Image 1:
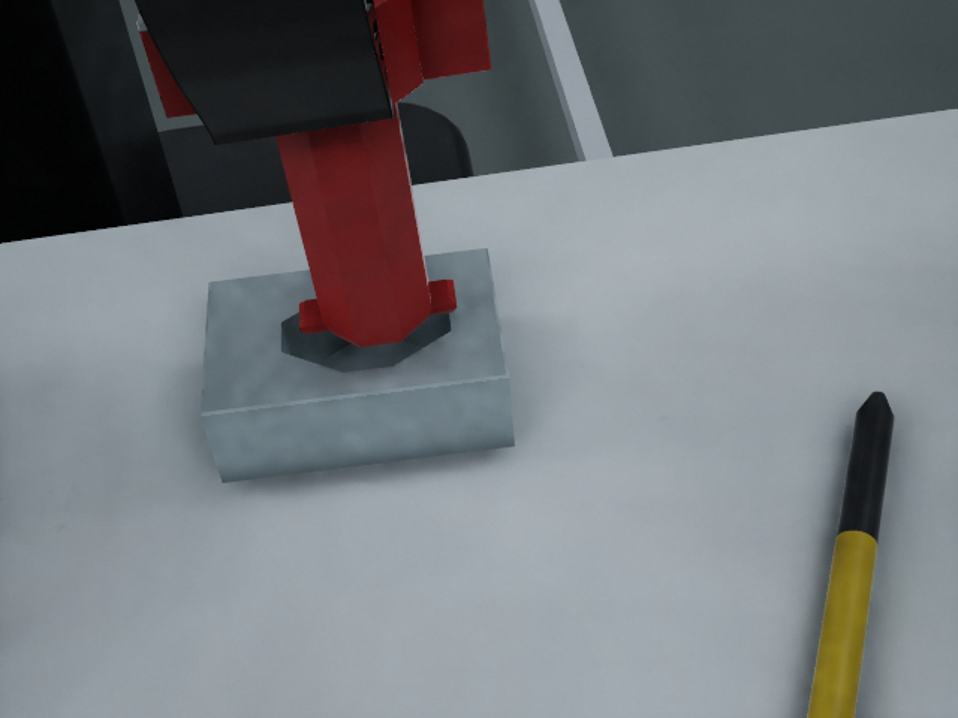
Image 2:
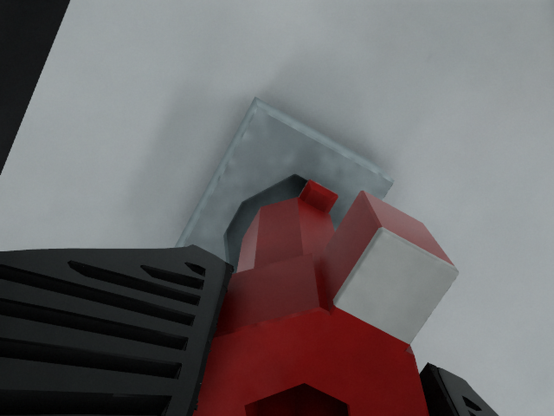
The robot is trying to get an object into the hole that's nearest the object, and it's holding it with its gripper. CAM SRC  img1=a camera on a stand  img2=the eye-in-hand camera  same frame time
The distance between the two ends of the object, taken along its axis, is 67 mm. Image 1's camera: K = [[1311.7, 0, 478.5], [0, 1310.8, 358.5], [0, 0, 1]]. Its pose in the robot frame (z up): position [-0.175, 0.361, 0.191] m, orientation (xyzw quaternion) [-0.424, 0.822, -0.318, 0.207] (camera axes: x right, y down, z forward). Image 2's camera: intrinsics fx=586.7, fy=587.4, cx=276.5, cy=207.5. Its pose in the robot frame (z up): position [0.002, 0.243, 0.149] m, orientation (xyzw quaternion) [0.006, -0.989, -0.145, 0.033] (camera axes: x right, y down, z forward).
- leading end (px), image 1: [379, 314]
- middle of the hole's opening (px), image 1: [365, 326]
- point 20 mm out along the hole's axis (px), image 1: [350, 246]
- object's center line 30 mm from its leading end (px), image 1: [350, 181]
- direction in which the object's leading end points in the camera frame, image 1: [0.11, 0.73, 0.67]
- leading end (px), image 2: [290, 239]
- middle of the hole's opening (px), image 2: [276, 240]
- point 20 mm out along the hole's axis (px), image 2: [282, 274]
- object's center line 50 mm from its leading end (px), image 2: [297, 355]
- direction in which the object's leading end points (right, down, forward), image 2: [0.00, -0.29, 0.96]
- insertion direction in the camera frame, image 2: [-0.06, -0.29, 0.96]
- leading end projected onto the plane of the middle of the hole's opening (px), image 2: [289, 232]
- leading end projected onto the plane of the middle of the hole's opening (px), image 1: [382, 331]
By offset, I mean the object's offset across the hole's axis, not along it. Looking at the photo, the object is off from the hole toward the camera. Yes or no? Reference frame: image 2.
Yes
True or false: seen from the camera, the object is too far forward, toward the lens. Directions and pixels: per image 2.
True
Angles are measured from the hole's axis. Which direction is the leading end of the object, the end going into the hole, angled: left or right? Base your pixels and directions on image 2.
right
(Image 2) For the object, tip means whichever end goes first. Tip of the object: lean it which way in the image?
Left
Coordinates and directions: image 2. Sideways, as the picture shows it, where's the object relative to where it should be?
Too far right
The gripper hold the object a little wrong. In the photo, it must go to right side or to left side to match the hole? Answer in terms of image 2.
Left side
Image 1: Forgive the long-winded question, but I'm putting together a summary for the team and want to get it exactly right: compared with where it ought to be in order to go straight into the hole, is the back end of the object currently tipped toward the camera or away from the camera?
Away
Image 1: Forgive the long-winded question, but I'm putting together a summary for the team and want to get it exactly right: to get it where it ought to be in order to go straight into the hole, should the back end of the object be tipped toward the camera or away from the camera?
Toward
